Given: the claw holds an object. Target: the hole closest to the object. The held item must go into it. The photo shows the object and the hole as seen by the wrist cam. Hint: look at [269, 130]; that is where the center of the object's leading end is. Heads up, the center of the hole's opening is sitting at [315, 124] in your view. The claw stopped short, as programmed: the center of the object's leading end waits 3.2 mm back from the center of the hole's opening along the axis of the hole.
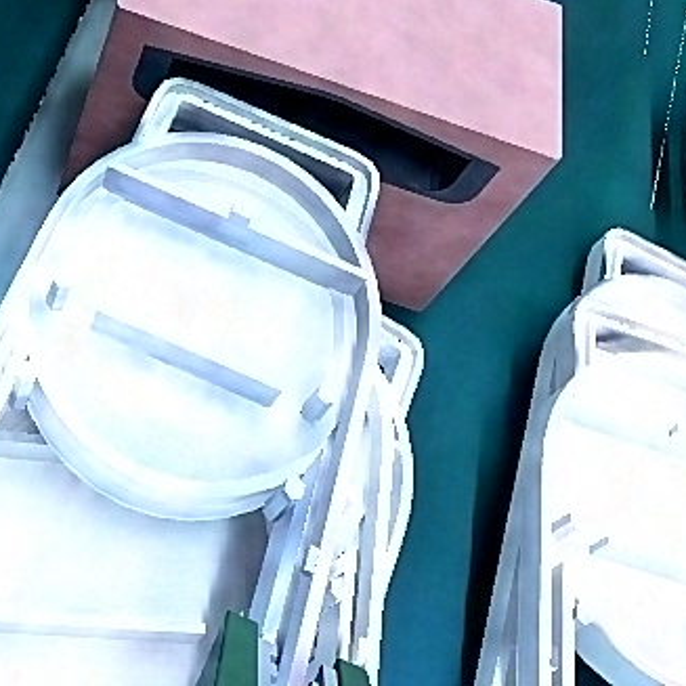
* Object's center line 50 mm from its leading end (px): [184, 359]
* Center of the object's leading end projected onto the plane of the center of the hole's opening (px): [272, 117]

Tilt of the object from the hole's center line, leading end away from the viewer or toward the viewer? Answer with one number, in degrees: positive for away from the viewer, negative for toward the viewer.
1

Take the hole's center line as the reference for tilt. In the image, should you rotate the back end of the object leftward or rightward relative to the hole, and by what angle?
Rightward, 6°

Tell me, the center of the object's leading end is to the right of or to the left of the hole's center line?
Left

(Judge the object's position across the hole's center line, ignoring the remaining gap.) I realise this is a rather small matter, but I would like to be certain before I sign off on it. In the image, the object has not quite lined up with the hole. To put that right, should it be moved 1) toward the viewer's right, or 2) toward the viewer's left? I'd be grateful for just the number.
1
